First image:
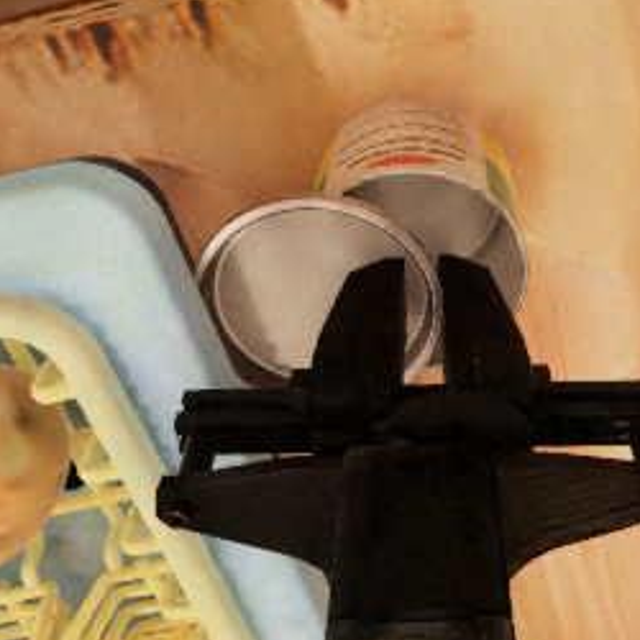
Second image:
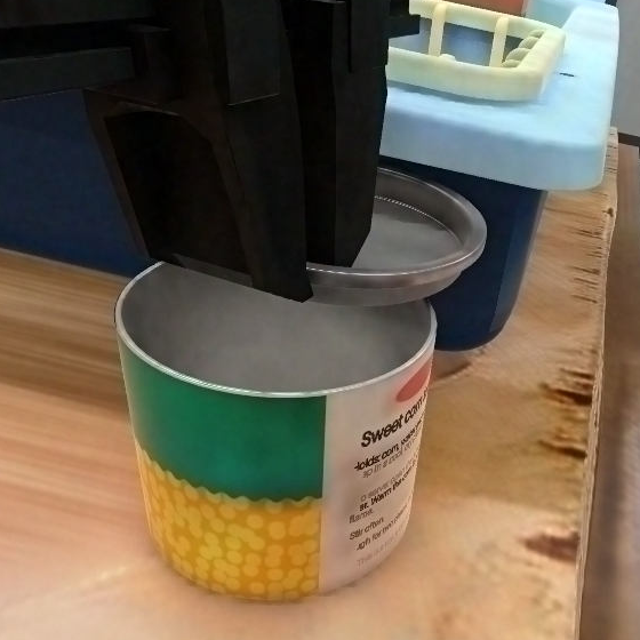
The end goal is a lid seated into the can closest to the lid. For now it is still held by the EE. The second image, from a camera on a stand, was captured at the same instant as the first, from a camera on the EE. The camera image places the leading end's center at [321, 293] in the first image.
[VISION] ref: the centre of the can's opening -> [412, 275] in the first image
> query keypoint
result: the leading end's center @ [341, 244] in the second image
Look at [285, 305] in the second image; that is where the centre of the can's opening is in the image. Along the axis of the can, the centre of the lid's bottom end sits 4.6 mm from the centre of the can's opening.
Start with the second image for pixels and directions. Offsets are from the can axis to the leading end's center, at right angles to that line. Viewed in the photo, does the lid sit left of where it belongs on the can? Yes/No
No

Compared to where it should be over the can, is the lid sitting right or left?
right

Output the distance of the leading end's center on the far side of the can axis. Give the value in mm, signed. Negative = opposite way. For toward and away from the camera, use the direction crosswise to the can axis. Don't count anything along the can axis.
+20.5

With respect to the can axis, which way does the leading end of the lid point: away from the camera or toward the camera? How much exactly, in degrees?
0.6° away

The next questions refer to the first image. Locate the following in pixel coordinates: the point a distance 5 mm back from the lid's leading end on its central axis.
[319, 303]

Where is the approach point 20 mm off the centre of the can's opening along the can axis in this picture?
[411, 318]

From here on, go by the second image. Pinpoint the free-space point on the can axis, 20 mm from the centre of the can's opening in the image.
[285, 207]

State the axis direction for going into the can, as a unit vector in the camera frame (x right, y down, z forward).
[-0.16, 0.80, 0.58]

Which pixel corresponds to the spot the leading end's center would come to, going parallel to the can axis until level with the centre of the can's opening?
[340, 263]

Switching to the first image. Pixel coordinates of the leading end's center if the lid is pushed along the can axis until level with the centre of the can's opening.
[323, 284]
